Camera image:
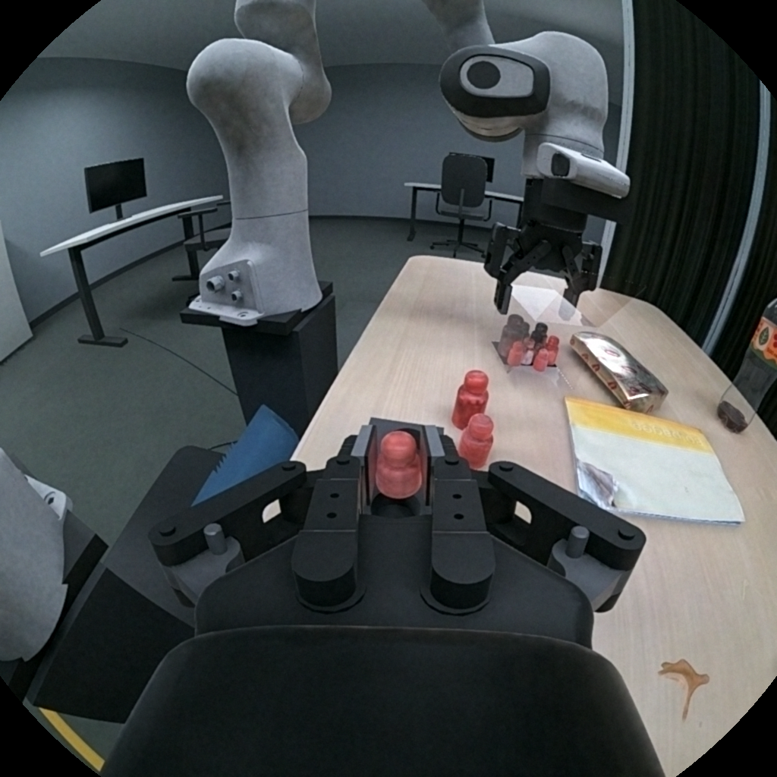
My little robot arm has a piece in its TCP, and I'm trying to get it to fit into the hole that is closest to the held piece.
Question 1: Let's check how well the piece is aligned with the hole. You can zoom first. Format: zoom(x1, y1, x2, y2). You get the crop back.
zoom(340, 410, 480, 550)
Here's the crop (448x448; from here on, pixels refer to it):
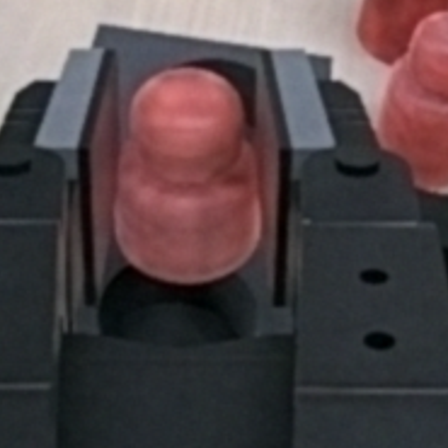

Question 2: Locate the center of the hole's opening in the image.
(178,315)

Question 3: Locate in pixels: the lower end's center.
(187,229)

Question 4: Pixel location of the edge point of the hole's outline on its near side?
(170,385)

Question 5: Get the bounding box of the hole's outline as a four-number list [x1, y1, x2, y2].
[97, 251, 259, 385]

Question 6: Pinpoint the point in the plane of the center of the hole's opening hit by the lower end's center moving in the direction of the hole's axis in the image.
(179,308)

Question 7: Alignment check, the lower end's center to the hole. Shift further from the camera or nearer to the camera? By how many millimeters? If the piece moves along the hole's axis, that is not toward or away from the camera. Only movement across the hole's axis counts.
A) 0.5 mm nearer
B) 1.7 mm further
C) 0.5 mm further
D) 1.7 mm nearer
D

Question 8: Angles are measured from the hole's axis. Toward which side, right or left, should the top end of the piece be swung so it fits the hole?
right

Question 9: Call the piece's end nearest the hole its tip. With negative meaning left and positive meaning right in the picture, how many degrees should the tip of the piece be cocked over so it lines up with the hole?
-4.2°

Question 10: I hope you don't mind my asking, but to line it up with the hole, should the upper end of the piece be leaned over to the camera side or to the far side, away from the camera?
Camera side

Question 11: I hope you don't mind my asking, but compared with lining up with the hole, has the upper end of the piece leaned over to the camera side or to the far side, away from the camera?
Far side
